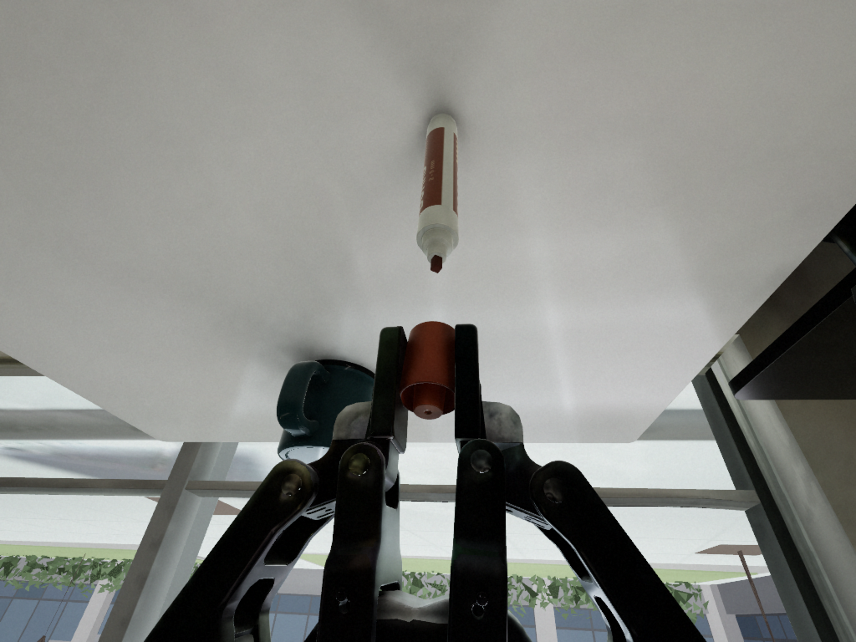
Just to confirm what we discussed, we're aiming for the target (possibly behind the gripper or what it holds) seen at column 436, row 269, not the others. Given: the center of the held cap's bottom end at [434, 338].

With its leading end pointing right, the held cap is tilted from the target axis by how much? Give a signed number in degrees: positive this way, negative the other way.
+2
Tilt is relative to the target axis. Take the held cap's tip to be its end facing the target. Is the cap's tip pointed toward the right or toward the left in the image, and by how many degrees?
Toward the right, 2°
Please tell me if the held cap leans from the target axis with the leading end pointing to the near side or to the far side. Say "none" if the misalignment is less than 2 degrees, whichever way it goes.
Far side
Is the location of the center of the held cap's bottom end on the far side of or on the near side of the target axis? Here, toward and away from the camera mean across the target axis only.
Far side
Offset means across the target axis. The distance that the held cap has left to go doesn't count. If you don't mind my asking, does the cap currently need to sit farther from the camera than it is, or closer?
closer
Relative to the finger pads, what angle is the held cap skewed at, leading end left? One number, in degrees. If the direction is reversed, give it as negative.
-1
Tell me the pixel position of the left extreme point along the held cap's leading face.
[408, 336]
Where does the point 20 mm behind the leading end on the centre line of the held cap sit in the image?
[430, 384]
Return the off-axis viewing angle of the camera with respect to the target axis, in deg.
45
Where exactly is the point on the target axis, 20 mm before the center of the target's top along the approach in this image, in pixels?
[434, 309]
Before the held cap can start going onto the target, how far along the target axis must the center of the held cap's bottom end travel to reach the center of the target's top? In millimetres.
29.1 mm
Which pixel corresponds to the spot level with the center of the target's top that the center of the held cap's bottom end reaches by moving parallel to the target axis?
[436, 278]
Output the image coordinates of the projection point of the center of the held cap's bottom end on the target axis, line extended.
[433, 329]
